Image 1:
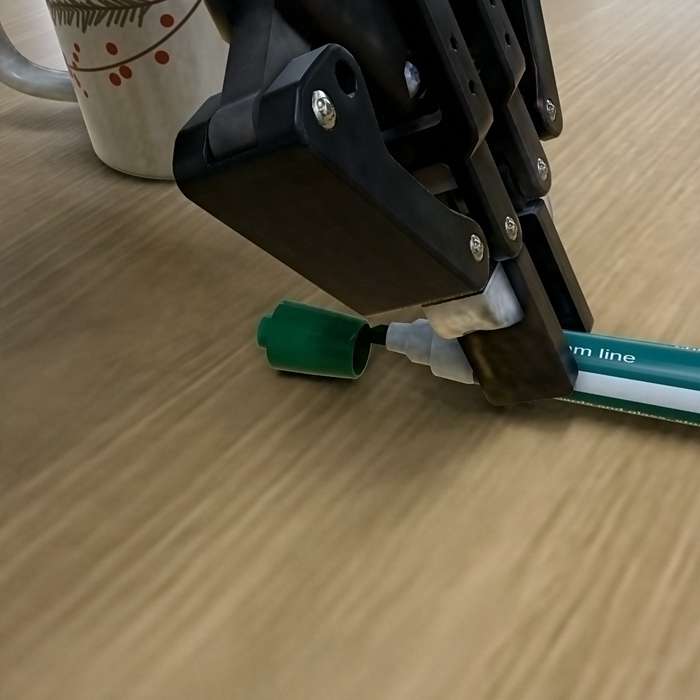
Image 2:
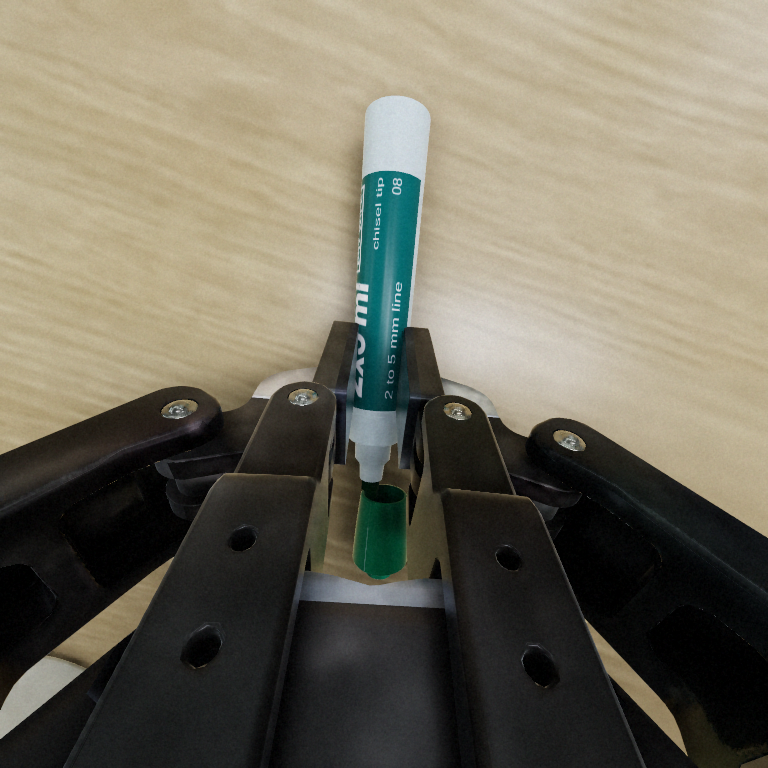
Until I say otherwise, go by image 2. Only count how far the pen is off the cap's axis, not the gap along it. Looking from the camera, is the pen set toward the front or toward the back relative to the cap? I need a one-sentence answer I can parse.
It is set toward the front.

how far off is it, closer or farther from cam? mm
closer, 2 mm

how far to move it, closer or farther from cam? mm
farther, 2 mm

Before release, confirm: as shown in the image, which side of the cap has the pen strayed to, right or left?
Left

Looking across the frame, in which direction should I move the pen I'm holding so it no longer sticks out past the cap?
To the right.
